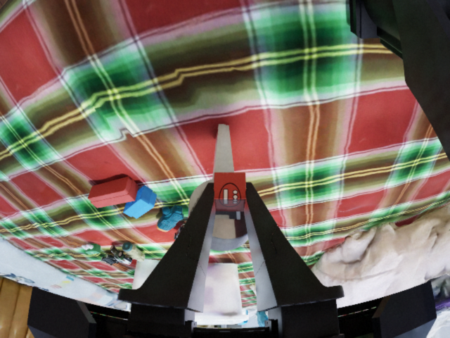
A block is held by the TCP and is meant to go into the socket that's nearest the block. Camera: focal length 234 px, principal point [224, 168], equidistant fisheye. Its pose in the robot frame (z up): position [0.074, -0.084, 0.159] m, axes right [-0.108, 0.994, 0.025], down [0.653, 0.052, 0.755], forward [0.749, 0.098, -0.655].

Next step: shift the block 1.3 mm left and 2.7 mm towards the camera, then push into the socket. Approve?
No. Swing the block's back end 7° right and 10° away from the camera, pivoting on its leading end. Then make that move, and push it straight in.

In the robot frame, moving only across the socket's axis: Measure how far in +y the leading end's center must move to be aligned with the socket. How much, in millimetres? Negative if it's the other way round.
-1.9

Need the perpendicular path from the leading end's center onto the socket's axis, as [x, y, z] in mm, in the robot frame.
[-0.1, -1.9, 2.2]

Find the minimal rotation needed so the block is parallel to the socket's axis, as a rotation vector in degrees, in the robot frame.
[0, -8, -9]

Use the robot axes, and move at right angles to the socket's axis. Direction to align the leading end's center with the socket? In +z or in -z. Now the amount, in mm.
+z, 2.2 mm
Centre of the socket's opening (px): [225, 206]
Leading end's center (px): [229, 199]
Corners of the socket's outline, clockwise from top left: [210, 193], [239, 195], [240, 219], [210, 217]
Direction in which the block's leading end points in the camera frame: [0.01, 0.55, 0.84]
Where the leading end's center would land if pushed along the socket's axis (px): [228, 203]
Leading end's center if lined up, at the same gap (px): [226, 201]
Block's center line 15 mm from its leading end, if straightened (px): [234, 184]
